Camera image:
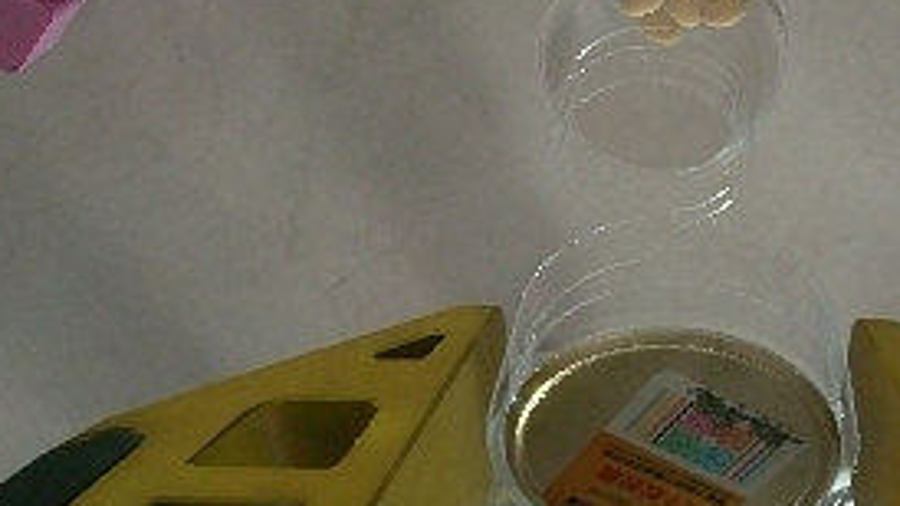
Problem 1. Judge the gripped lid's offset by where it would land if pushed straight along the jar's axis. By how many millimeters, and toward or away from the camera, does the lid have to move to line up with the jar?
2 mm away from the camera.
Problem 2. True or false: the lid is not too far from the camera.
True
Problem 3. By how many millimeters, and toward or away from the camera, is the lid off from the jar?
2 mm toward the camera.
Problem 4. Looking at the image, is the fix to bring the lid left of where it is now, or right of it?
The fix is to bring it left.
